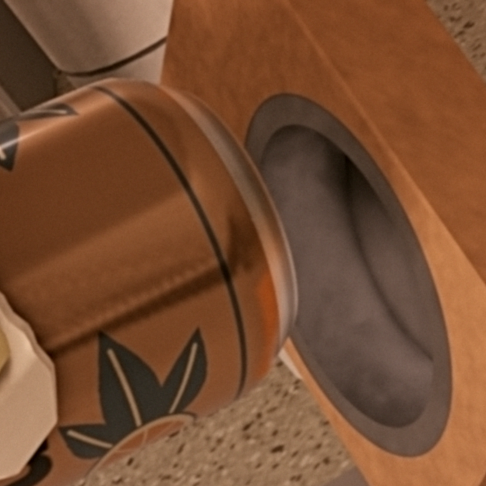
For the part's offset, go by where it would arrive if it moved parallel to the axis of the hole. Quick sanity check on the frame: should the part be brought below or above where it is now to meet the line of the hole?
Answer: Below
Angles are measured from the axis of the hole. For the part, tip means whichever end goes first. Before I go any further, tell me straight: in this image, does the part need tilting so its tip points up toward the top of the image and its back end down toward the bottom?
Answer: No
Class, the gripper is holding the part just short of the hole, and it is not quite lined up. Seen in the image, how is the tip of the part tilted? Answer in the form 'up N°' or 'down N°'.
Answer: up 3°
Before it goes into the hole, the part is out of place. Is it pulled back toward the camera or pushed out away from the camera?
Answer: Pulled back
